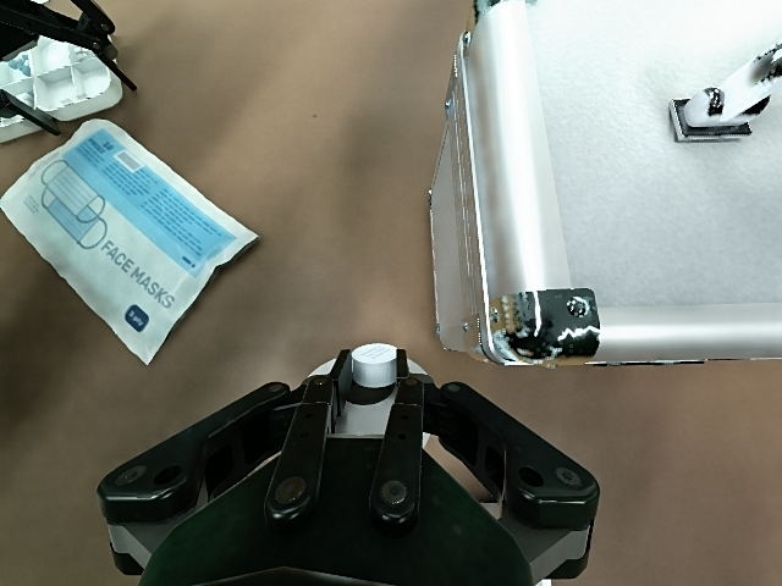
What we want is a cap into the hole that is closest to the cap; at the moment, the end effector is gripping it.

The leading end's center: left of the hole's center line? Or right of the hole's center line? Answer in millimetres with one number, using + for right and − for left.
7

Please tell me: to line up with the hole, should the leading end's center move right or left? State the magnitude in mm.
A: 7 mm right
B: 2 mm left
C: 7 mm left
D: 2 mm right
C

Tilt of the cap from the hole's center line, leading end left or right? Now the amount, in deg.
0°

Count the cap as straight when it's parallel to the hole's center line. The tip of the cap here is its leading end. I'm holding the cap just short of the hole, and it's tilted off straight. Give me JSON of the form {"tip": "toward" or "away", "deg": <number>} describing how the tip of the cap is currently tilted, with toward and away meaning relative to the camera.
{"tip": "toward", "deg": 8}

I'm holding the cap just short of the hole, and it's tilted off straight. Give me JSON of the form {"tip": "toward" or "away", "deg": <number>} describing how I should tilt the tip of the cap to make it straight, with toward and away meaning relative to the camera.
{"tip": "away", "deg": 8}

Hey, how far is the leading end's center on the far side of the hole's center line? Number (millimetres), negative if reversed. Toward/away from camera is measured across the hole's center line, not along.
-2

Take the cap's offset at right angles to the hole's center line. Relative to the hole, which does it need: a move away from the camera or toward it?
away

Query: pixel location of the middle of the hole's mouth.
(366, 385)

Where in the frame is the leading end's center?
(376, 375)

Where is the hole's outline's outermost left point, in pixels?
(341, 386)

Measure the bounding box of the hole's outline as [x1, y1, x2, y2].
[341, 370, 391, 402]

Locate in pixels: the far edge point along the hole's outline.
(366, 370)

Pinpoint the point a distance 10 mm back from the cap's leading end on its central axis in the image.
(376, 360)

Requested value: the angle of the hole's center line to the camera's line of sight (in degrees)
53

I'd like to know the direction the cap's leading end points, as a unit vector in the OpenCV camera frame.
[0.02, 0.99, 0.17]

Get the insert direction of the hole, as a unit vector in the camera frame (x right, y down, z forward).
[0.01, 0.95, 0.30]

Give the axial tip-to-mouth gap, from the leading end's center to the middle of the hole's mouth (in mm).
9

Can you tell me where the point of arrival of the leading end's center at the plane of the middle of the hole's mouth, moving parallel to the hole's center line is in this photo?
(376, 386)
